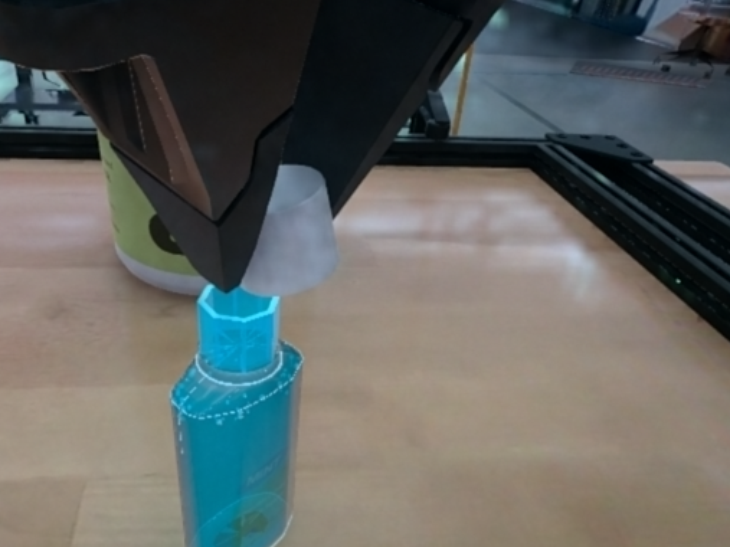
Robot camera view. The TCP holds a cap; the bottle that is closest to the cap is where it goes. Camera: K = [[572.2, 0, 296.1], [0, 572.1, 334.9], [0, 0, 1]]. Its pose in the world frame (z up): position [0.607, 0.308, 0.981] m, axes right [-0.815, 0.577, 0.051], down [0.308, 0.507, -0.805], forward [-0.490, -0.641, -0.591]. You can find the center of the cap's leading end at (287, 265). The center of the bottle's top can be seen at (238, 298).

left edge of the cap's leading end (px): (235, 275)
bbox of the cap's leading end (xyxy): [235, 238, 340, 297]
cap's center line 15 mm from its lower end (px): (272, 202)
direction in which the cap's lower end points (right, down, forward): [0.19, 0.77, 0.62]
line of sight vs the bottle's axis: 57°
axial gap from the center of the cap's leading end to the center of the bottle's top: 7.3 mm
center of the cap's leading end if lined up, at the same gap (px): (238, 269)
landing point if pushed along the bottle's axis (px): (285, 294)
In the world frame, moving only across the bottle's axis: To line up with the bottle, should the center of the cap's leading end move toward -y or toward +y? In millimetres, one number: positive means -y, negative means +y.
3.8
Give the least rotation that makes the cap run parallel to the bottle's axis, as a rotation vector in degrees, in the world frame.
[-6, -13, 0]
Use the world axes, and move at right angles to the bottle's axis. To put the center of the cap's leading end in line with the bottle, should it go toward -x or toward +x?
+x
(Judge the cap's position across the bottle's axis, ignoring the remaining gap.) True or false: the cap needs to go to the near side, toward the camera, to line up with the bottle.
True
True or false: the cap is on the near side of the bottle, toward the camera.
False
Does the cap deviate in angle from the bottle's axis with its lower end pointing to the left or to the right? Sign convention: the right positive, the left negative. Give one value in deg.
14
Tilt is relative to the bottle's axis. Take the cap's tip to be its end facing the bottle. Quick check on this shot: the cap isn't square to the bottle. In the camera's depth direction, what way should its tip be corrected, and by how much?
Toward the camera, 2°
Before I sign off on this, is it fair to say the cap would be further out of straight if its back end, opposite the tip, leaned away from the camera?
No
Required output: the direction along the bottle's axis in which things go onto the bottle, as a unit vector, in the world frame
[0.00, 0.00, -1.00]
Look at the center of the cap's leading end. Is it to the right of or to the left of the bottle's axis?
right
